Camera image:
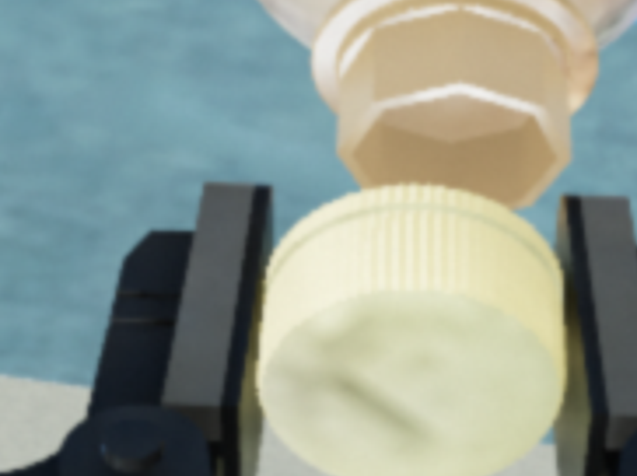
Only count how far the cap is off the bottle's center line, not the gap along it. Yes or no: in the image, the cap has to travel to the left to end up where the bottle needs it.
No
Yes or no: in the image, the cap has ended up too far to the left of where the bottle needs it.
Yes
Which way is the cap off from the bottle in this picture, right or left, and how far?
Left, 4 mm
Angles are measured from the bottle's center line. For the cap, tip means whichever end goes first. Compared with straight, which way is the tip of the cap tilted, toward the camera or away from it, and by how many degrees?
Away from the camera, 14°
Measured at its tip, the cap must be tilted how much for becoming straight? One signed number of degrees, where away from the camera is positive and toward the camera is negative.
-14°
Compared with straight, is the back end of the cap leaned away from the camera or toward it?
Toward the camera
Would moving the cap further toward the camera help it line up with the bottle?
No
